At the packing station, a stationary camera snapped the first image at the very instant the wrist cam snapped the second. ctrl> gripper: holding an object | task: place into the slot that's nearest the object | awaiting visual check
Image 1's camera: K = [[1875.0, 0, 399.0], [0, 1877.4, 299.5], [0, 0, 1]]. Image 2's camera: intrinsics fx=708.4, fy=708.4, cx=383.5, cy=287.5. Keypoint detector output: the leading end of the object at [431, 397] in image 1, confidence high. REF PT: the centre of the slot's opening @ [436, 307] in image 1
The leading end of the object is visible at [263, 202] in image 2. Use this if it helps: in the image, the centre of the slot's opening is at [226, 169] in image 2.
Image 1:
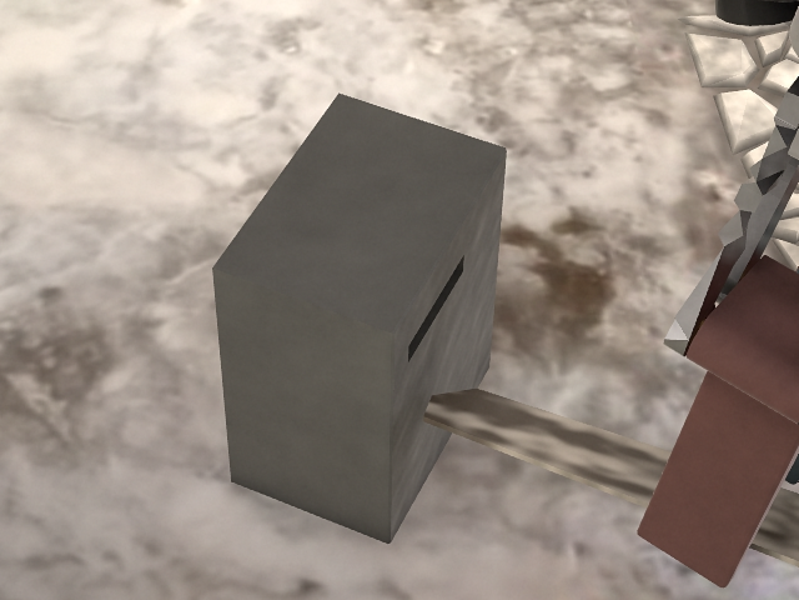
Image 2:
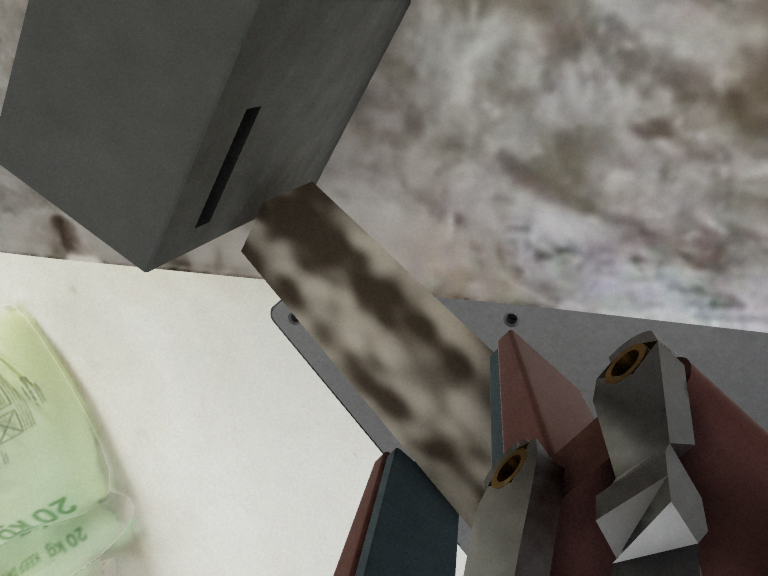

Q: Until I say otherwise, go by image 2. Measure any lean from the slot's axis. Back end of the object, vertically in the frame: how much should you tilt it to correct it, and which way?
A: 11°, up
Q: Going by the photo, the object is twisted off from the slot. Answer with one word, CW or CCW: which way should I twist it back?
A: CCW
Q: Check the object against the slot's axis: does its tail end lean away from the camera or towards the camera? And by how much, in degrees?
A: Towards, 6°
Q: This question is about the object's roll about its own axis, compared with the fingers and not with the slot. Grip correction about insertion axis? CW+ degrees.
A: -15°
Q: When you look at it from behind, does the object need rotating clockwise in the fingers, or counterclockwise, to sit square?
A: counterclockwise
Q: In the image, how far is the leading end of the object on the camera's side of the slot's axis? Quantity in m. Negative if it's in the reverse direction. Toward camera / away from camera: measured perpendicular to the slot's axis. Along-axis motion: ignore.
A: -0.021
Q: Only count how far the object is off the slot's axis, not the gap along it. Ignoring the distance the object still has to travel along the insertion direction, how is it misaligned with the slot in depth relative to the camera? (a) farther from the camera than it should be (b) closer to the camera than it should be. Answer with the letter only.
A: a
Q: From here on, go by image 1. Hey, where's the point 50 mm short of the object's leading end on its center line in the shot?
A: [628, 467]
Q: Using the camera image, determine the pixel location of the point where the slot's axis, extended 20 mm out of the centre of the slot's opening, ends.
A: [518, 337]
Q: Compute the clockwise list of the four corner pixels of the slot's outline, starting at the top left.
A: [464, 254], [463, 271], [408, 363], [408, 346]
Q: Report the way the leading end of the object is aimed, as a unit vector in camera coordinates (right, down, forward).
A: [-0.84, -0.28, 0.46]
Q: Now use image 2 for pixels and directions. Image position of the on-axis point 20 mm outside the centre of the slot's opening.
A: [301, 222]
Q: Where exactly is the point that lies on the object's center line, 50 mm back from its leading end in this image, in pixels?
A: [404, 352]
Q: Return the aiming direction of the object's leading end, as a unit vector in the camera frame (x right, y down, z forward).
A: [-0.68, -0.71, 0.20]
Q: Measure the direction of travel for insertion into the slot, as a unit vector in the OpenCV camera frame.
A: [-0.81, -0.58, 0.10]
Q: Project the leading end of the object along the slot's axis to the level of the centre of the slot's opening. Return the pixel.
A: [250, 192]
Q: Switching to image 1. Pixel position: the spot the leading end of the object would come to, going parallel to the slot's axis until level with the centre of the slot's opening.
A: [414, 391]
